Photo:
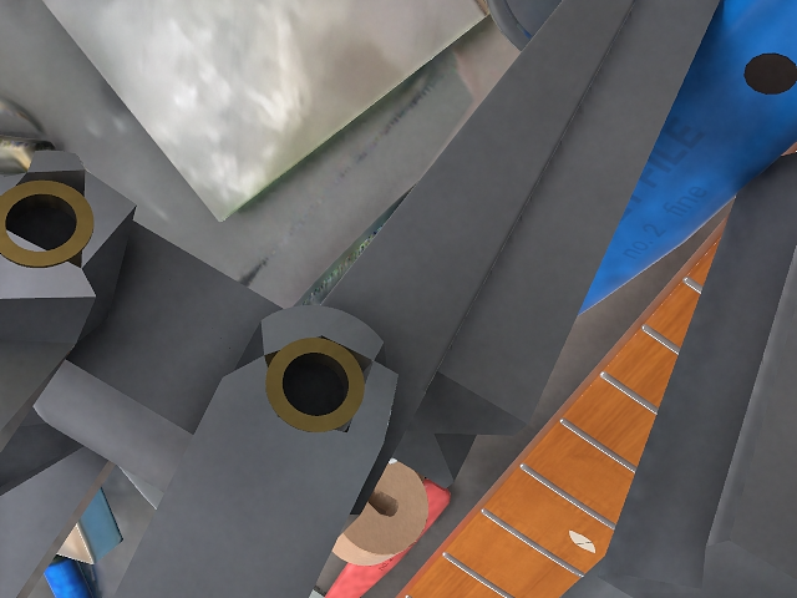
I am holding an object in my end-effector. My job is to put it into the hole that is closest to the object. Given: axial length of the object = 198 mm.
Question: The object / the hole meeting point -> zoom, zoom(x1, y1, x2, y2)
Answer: zoom(300, 420, 440, 560)
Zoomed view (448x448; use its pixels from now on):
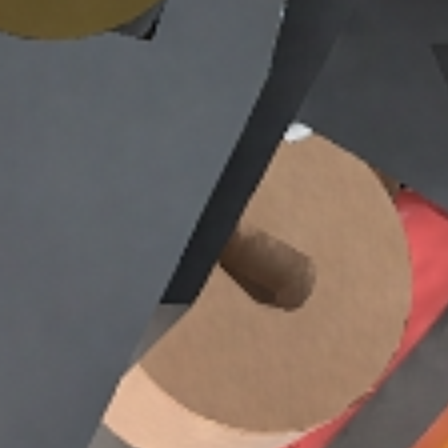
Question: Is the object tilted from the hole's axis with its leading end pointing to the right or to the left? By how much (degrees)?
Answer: Can't tell exactly from this view: somewhere between 18 degrees left and 23 degrees right. A closer look or another angle would help.
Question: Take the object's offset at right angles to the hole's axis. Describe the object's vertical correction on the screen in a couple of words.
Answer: Move it down
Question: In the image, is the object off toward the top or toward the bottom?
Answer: Top
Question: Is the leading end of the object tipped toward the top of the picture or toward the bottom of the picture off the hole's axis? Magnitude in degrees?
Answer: Unclear from this view: probably between 17 degrees up and 24 degrees down. A closer look or another angle would help.
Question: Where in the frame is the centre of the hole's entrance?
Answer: (260, 266)
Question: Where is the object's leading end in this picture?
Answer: (285, 132)
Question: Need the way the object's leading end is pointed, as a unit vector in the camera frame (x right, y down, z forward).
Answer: [-0.23, 0.41, 0.88]
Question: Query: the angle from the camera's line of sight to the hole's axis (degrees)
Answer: 20
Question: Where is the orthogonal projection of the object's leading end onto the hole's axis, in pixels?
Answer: (353, 193)
